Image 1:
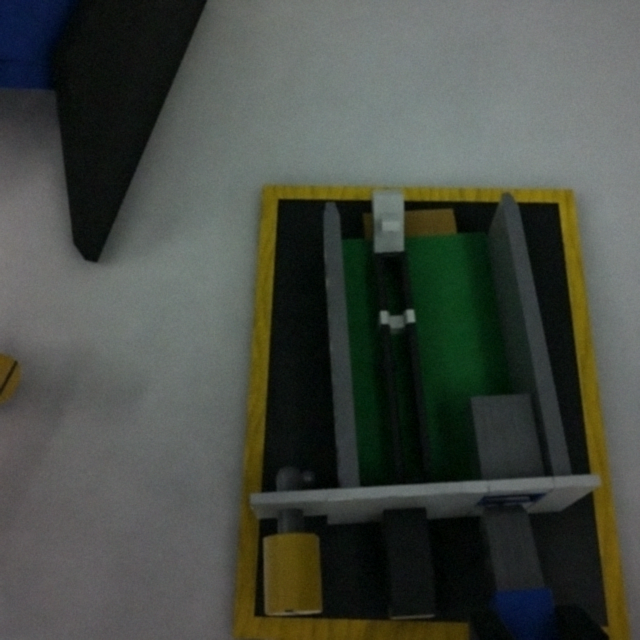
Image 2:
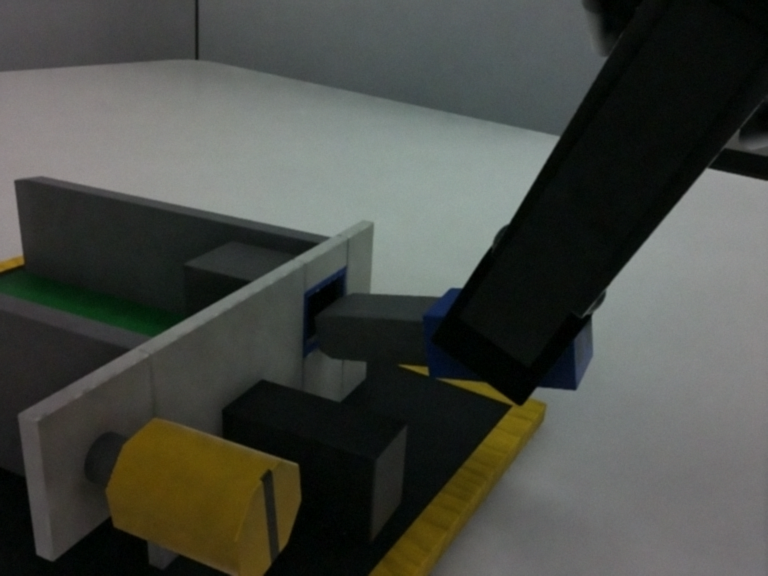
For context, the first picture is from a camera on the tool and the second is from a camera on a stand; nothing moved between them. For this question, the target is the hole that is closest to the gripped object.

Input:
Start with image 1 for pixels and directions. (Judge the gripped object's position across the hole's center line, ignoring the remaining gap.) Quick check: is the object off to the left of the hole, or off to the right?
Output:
It's off to the left.
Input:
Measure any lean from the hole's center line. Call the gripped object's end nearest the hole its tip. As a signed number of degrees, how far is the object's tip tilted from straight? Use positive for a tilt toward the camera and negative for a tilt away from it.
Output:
-10°
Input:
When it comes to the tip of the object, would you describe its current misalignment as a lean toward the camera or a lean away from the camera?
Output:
Away
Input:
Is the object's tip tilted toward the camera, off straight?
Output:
No.
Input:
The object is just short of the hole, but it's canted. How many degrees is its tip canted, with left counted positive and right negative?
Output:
+2°
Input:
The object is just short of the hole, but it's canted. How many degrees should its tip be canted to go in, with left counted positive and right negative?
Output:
-2°
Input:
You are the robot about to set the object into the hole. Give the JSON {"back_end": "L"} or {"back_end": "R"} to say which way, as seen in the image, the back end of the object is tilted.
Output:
{"back_end": "R"}
